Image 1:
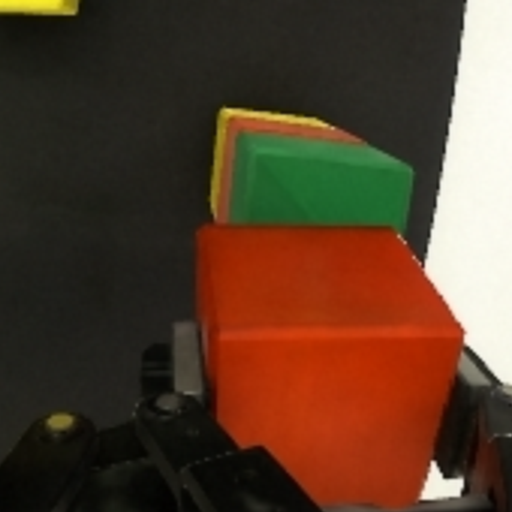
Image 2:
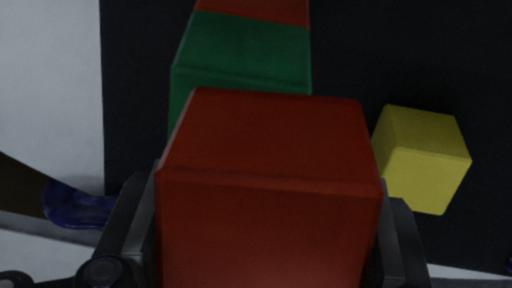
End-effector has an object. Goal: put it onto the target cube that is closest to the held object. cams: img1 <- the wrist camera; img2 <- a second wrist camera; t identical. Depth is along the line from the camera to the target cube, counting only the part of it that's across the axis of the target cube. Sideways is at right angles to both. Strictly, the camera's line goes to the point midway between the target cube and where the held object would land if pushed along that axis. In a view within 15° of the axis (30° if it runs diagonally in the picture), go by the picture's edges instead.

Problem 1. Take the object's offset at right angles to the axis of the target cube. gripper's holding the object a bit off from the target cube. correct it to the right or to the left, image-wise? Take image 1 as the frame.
to the right

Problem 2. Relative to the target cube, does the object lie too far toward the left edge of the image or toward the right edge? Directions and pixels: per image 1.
It lies too far toward the left edge.

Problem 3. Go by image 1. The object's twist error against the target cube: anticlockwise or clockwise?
The twist error is anticlockwise.

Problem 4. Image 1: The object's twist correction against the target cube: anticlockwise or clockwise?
The twist correction is clockwise.

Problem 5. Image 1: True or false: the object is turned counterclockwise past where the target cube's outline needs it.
True

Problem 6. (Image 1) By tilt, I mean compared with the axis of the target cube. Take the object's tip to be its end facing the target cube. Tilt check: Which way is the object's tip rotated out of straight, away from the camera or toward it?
The tip is rotated 8° toward the camera.

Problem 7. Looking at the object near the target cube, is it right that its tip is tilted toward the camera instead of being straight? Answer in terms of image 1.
Yes

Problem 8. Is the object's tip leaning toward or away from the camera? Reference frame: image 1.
It's leaning toward the camera.

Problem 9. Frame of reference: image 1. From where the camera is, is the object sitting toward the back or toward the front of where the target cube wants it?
back

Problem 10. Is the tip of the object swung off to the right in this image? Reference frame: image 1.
Yes.
